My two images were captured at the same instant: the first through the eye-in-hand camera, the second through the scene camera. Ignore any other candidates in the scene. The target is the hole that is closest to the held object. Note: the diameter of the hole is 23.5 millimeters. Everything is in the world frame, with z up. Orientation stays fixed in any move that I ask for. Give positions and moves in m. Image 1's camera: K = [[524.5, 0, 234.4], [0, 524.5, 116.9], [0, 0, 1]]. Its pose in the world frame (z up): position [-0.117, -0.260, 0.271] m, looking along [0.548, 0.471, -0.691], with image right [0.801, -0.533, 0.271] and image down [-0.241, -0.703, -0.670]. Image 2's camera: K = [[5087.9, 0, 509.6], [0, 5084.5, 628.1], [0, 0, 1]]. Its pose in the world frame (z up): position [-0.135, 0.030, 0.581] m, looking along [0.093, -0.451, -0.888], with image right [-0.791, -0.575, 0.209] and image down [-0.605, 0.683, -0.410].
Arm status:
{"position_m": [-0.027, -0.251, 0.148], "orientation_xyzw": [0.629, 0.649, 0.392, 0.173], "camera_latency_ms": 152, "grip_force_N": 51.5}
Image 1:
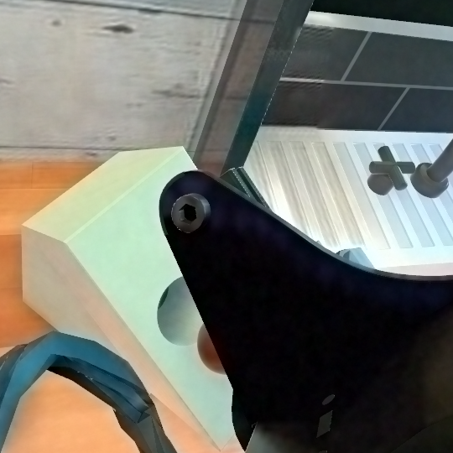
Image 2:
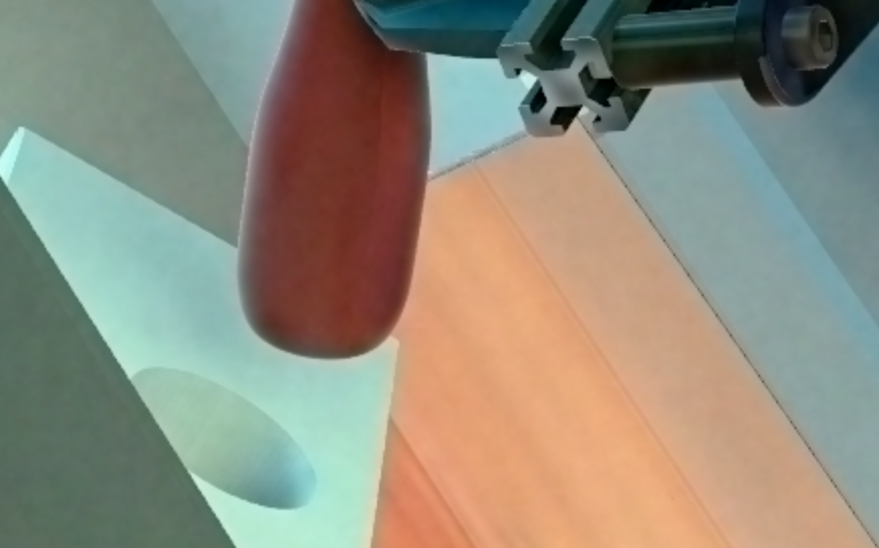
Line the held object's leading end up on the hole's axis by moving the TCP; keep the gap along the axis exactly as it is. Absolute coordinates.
[-0.027, -0.244, 0.153]
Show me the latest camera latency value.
152 ms
